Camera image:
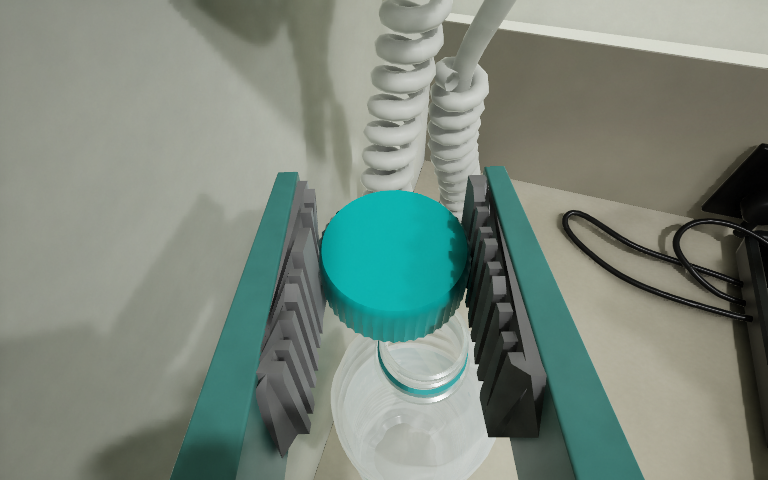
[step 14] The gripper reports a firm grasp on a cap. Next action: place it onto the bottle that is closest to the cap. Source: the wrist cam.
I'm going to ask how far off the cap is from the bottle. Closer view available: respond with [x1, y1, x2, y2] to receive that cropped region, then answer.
[250, 150, 550, 450]
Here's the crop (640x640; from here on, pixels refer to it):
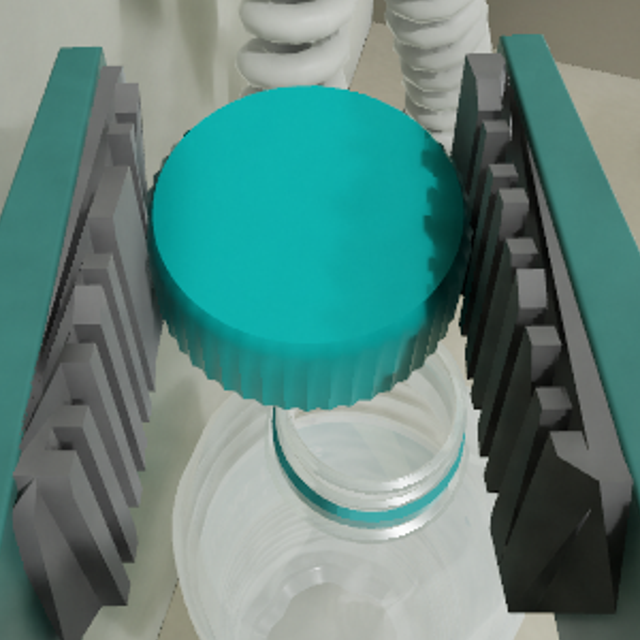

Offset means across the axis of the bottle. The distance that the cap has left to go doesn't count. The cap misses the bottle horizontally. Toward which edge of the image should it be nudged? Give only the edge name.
right

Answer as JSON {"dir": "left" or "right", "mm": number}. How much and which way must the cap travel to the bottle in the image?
{"dir": "right", "mm": 9.0}

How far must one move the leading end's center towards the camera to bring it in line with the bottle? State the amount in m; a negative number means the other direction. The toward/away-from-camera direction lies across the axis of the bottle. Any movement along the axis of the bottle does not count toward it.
-0.0034
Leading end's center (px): (307, 266)
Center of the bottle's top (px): (372, 394)
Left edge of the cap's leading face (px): (157, 254)
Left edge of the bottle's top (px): (275, 386)
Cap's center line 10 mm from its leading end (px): (307, 213)
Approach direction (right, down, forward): [0.02, 0.57, 0.82]
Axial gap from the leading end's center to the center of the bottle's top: 0.0421 m
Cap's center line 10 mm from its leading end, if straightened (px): (307, 214)
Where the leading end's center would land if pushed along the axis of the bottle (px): (308, 411)
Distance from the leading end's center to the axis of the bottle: 0.0096 m
